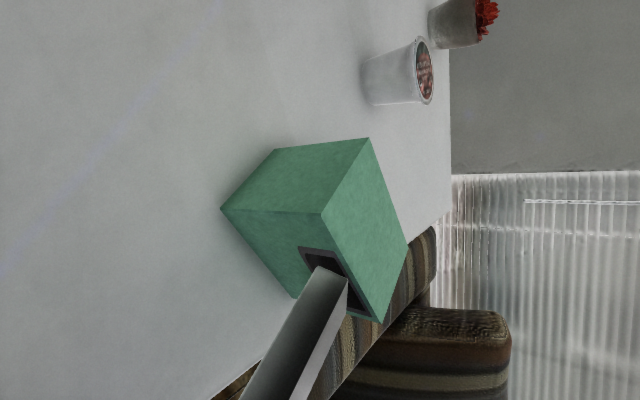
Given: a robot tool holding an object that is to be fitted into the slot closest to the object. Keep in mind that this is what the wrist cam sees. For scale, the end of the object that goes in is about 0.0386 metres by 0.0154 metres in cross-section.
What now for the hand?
Roll the object 24 degrees counterclockwise, as seen from its back end. Then guide it straight in.

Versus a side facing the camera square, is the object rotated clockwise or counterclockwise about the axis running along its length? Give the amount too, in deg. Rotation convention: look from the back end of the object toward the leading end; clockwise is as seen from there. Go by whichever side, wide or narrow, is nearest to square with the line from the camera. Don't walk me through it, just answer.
Counterclockwise, 11 degrees

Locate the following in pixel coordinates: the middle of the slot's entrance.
[334, 283]

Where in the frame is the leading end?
[332, 289]

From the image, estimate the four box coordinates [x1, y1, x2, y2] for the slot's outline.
[300, 252, 366, 311]

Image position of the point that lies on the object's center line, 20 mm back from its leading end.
[310, 331]

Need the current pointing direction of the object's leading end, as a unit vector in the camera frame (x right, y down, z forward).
[0.47, -0.69, 0.55]

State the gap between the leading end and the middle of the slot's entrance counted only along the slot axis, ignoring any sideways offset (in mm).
3.2 mm

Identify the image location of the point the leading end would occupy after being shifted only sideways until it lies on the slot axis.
[332, 289]

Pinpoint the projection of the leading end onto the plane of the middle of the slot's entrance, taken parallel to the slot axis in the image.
[335, 283]

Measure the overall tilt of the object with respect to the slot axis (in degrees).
2 degrees
